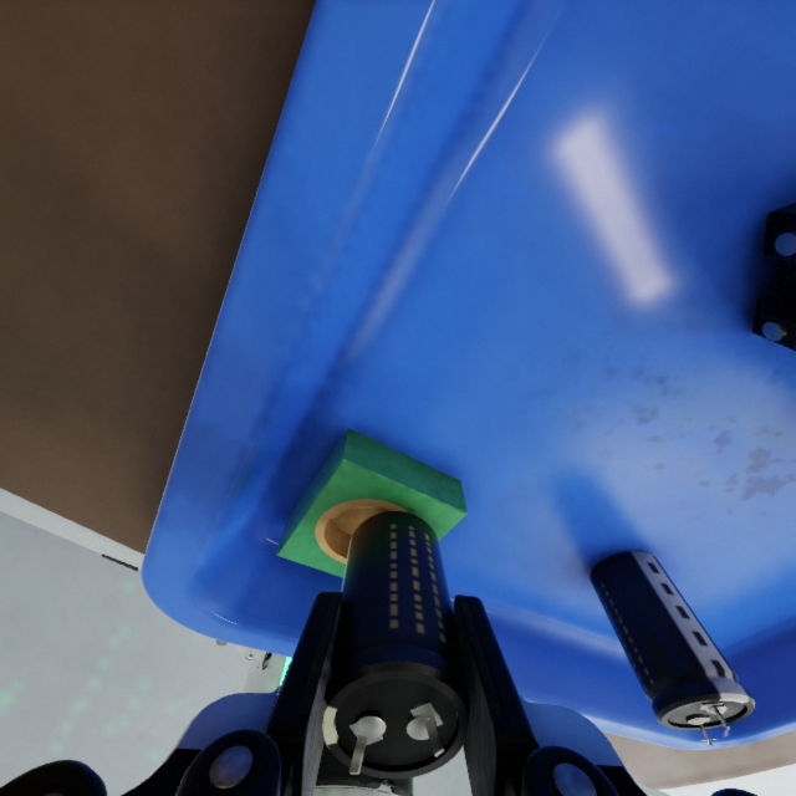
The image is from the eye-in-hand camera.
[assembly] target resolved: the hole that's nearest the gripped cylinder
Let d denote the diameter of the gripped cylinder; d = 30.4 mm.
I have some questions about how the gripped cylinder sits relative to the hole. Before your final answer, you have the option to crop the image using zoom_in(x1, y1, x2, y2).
zoom_in(170, 316, 650, 796)
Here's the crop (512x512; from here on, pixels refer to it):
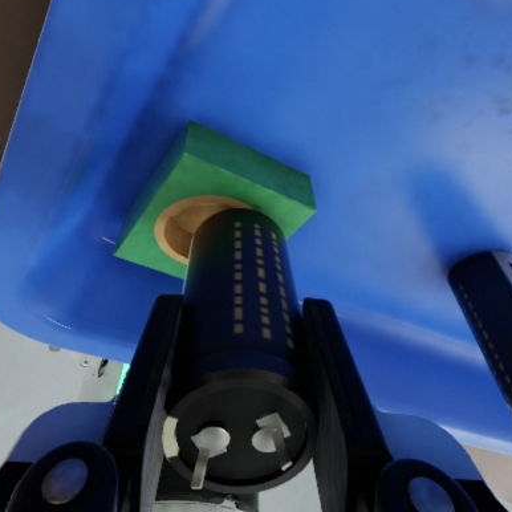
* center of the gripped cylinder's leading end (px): (238, 249)
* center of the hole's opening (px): (211, 235)
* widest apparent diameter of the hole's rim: 94 px
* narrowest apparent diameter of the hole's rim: 61 px
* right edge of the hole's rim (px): (257, 236)
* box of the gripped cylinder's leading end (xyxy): [190, 206, 286, 289]
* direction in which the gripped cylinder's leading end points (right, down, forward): [-0.02, -0.24, 0.97]
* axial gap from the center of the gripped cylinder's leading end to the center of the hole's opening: 6.7 mm
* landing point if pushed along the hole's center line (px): (238, 231)

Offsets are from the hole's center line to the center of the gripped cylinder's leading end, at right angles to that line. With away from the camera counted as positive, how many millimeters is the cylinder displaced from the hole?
-2.5 mm

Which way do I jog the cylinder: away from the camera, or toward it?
away

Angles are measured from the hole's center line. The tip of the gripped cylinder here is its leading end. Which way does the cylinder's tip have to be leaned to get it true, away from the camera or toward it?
Toward

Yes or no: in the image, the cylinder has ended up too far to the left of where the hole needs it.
No

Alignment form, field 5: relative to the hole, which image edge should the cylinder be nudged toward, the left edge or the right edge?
Left edge
